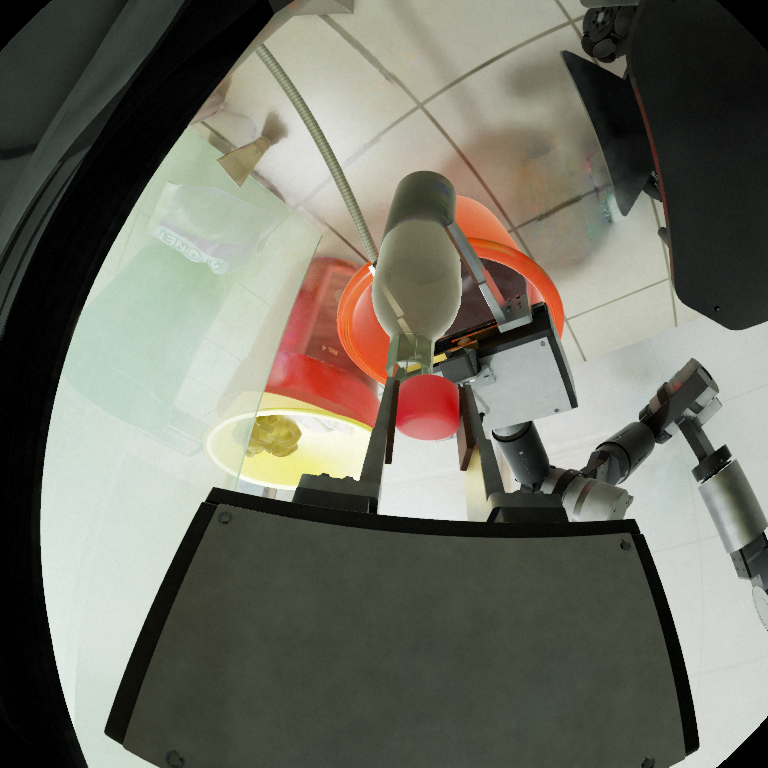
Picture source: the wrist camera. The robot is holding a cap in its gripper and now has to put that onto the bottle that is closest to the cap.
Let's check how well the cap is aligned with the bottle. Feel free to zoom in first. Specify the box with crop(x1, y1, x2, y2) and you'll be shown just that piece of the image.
crop(350, 330, 510, 490)
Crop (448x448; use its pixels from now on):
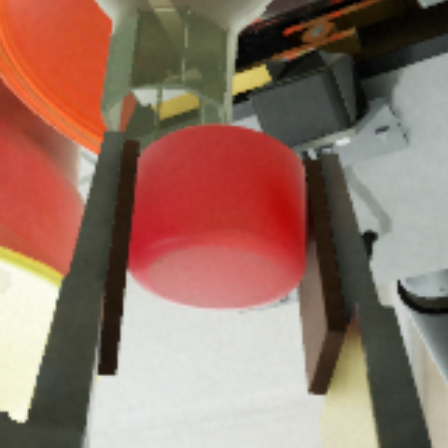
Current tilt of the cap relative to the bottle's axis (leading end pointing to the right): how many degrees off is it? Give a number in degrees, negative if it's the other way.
0
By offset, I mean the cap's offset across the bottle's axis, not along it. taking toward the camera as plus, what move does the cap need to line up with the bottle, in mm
-3 mm
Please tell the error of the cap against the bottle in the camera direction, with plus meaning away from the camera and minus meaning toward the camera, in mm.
-3 mm
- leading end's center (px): (220, 167)
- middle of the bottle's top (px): (165, 124)
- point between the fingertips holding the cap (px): (216, 180)
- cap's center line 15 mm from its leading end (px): (217, 238)
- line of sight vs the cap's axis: 57 deg
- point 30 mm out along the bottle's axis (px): (153, 260)
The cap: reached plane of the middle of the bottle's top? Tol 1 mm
no
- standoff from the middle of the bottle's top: 11 mm
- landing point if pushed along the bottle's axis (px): (222, 119)
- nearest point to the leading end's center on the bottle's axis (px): (161, 172)
